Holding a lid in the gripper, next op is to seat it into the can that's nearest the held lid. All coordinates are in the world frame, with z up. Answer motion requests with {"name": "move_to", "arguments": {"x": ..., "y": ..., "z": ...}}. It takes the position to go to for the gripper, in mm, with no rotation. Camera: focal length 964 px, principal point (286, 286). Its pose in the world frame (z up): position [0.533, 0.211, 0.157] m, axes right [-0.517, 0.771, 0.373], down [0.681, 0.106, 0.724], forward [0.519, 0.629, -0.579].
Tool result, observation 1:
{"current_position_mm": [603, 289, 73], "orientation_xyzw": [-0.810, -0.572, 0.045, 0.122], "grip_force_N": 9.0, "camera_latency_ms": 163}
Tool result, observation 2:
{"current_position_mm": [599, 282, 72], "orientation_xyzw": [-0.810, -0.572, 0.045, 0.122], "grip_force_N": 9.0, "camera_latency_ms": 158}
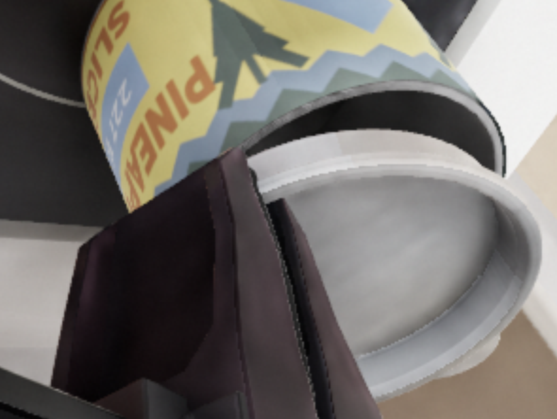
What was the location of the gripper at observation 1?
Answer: [603, 289, 73]
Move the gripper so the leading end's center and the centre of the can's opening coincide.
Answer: {"name": "move_to", "arguments": {"x": 599, "y": 291, "z": 63}}
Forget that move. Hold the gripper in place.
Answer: {"name": "move_to", "arguments": {"x": 599, "y": 282, "z": 72}}
